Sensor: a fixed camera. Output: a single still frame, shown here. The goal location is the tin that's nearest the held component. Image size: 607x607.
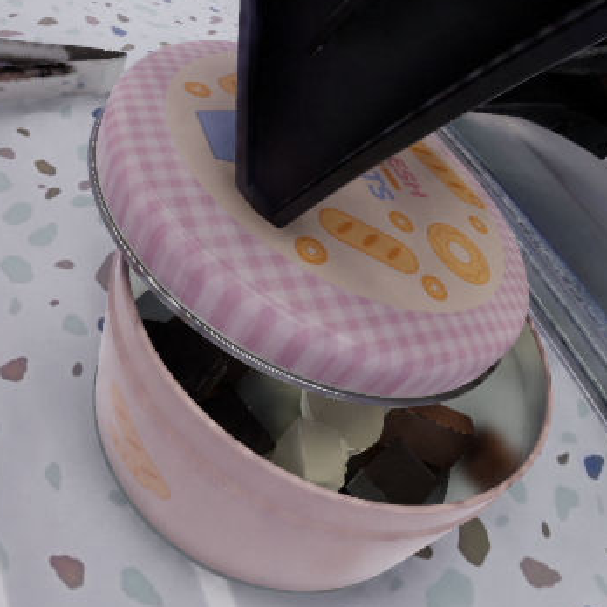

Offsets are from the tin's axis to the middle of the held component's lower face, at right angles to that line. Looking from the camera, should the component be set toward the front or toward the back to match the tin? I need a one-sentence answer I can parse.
It should be set toward the front.
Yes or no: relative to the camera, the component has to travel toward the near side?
Yes
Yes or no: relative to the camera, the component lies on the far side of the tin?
Yes
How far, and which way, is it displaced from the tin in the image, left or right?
22.7 mm left
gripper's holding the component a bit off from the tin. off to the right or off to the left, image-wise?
to the left
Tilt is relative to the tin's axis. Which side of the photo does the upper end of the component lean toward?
The right.
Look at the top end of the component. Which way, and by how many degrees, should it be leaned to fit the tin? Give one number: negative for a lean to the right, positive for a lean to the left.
+4°
